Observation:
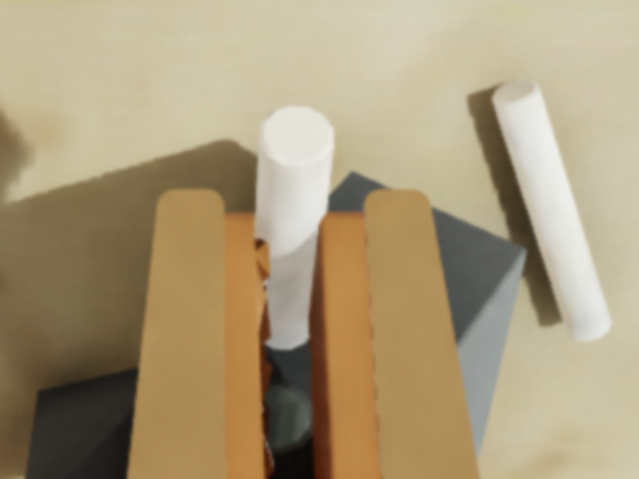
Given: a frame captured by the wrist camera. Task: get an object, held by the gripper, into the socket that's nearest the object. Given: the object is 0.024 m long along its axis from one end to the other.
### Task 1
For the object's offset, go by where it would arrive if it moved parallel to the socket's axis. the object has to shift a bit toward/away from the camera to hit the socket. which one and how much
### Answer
toward, 2.8 mm

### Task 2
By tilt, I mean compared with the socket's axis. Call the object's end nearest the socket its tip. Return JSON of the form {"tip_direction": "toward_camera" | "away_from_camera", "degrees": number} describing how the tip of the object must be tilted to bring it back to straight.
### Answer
{"tip_direction": "toward_camera", "degrees": 15}

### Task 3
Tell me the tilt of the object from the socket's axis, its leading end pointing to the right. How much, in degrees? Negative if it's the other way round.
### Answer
1

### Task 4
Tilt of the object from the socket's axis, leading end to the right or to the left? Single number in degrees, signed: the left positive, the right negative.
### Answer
-1

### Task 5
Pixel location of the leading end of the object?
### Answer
(282, 322)

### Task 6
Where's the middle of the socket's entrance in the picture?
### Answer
(269, 415)

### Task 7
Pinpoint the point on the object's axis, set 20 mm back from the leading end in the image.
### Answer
(294, 165)

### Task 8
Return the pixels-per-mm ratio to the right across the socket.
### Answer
13.4

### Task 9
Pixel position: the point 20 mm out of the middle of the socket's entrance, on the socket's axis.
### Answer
(291, 215)

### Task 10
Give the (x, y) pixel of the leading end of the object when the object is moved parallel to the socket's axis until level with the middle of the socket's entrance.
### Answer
(275, 387)
